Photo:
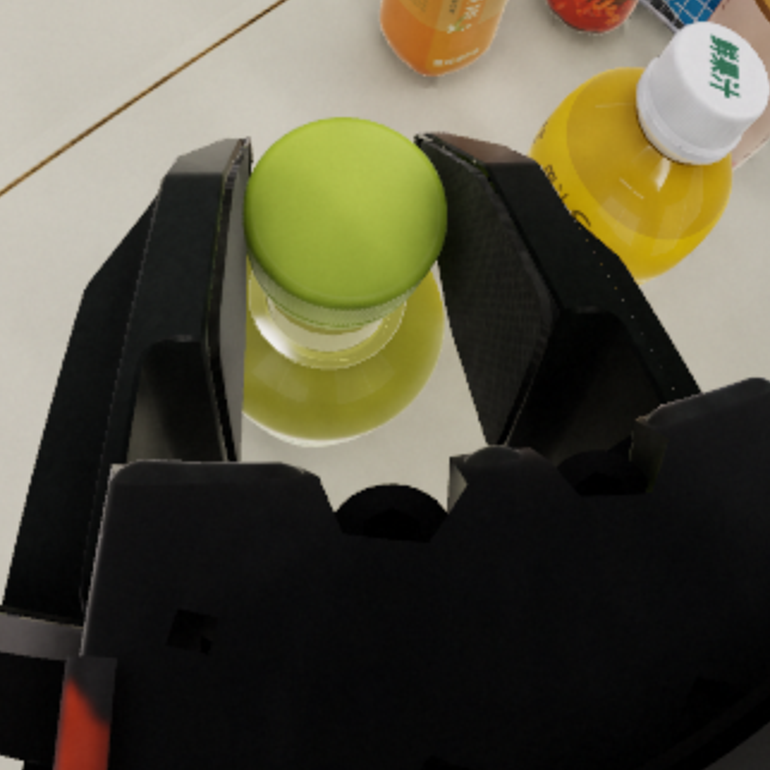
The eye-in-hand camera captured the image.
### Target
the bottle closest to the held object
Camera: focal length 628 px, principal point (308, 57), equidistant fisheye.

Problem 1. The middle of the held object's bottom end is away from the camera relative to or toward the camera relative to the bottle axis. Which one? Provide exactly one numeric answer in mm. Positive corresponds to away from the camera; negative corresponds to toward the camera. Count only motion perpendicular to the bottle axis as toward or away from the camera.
2
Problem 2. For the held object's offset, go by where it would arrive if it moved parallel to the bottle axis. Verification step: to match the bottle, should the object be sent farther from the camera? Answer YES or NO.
NO
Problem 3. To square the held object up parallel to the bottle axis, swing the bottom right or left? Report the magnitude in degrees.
1.4° right
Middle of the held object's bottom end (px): (337, 241)
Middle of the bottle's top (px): (332, 268)
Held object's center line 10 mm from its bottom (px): (342, 223)
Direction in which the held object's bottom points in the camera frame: [-0.03, 0.54, 0.84]
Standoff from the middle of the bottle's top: 8 mm
